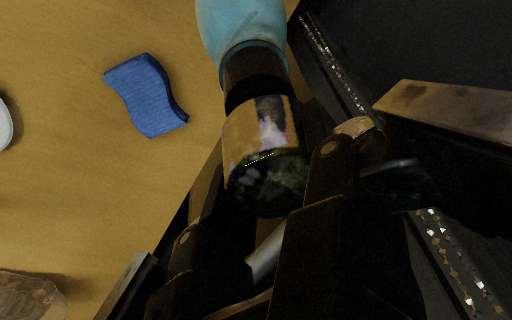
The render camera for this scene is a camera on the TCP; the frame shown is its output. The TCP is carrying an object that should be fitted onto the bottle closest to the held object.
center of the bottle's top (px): (261,106)
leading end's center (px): (268,133)
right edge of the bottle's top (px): (296,98)
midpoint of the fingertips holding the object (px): (278,147)
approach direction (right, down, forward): [-0.11, -0.69, 0.72]
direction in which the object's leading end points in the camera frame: [-0.12, -0.73, 0.67]
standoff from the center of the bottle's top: 20.9 mm
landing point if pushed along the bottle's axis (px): (262,105)
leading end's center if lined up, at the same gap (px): (267,135)
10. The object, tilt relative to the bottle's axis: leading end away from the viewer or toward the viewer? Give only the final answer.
toward
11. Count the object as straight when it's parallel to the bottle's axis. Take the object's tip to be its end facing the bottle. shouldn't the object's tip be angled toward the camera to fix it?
no
